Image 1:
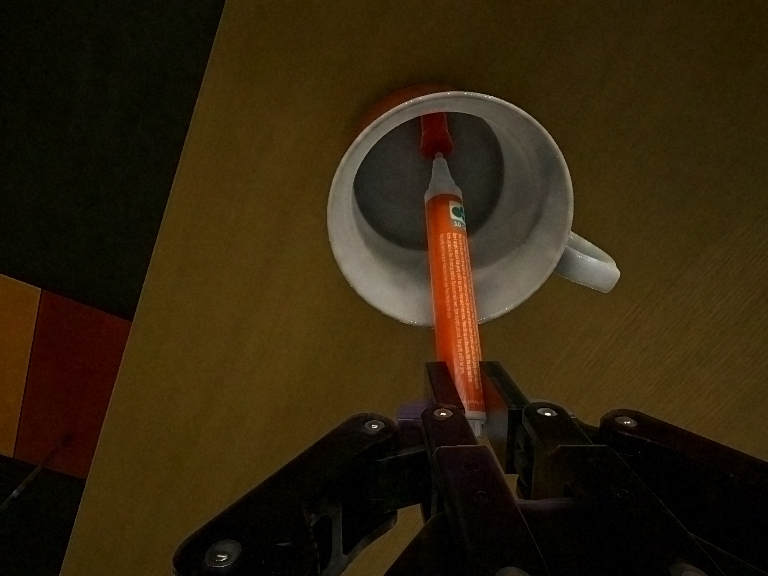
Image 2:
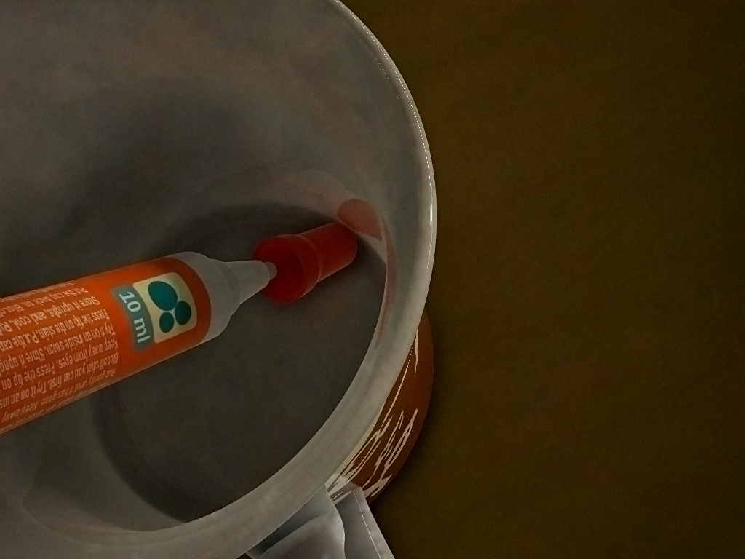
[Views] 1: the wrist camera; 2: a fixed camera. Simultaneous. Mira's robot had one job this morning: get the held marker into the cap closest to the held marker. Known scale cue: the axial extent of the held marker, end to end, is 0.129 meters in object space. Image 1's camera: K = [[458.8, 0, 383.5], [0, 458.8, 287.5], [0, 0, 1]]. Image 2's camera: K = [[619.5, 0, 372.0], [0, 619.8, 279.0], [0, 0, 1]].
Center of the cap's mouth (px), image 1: (436, 149)
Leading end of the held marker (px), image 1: (438, 153)
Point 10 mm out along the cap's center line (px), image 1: (438, 166)
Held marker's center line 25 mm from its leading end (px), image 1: (442, 195)
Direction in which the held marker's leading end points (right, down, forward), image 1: [-0.02, -0.89, 0.46]
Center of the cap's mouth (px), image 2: (279, 270)
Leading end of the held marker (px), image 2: (271, 269)
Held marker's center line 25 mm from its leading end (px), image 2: (194, 296)
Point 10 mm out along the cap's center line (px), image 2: (252, 283)
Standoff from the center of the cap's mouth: 4 mm
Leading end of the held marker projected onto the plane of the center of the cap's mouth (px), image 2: (283, 264)
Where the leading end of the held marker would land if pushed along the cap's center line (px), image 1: (437, 146)
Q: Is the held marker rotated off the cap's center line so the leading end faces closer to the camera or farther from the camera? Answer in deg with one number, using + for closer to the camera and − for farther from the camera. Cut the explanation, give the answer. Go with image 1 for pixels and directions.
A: -4
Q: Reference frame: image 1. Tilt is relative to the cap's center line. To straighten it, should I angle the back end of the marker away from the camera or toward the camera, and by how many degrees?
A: Away from the camera, 4 degrees
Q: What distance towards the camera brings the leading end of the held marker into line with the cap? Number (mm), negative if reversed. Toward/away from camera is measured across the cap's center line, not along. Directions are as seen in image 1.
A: -2
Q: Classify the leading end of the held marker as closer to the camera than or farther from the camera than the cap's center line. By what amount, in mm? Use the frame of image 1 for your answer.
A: 2 mm closer
